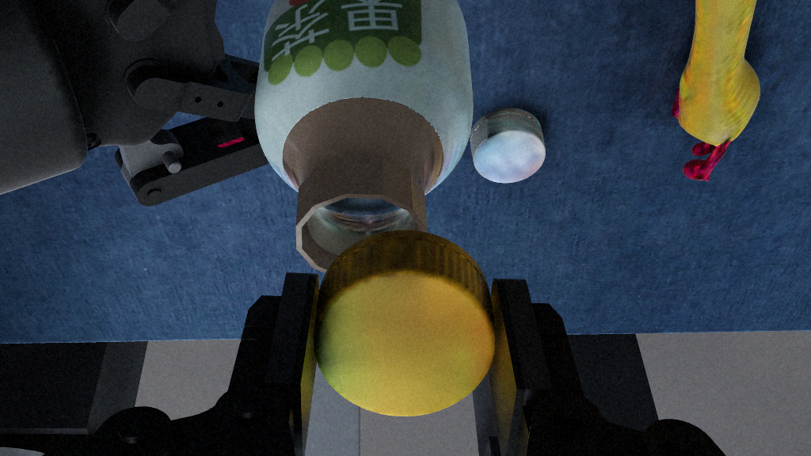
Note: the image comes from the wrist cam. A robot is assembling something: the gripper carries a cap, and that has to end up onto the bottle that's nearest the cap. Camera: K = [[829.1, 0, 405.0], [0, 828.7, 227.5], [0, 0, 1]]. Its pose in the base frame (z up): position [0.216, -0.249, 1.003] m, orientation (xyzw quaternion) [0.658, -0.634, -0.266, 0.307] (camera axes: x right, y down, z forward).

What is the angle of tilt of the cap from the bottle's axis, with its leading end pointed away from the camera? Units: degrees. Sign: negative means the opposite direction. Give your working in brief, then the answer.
If it were straight, the cap would be seen about 53° from end-on
It's seen about 33° from end-on
Its tail end leans 53 - 33 = 20° towards the camera, so its leading end points away from the camera
=> 20
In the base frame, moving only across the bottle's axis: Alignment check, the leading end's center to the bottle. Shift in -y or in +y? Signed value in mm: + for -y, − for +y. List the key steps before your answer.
Move right ≈ -9.9 mm, along [0.05, -1.00, 0.00]
Move away from the camera ≈ 5.8 mm, along [-1.00, -0.05, 0.00]
y: -9.9 × -1.0 + 5.8 × -0.05 = 9.6 mm
=> -9.6
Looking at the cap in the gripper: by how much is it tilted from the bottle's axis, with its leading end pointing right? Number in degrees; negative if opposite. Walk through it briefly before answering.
Leading end at [404, 304]
10 mm back along its center line: [404, 329]
If it were straight, that would be at [405, 340]
The difference has a component of 1.4 px left
At about 4.57 px/mm, that's 1.4 / 4.57 = 0.3 mm
Its tail end leans asin(0.3 / 10) = 2° that way, so its leading end points right
=> 2
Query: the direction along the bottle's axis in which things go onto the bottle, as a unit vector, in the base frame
[0.00, 0.00, -1.00]
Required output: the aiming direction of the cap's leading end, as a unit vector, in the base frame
[-0.33, -0.05, -0.94]
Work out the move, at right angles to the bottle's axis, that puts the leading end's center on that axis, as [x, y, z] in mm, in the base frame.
[-6.3, 9.6, 0.0]
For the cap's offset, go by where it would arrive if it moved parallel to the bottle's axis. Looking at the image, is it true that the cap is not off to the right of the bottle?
No
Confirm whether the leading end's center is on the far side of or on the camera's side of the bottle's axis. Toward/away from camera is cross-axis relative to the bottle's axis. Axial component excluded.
Camera's side
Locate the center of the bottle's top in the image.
[361, 239]
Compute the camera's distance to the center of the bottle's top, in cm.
21.0 cm
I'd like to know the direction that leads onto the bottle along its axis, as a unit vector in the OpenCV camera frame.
[-0.04, -0.74, 0.67]
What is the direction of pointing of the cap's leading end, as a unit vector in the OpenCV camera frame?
[-0.01, -0.47, 0.88]
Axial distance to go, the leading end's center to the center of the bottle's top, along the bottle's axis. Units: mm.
25.1 mm
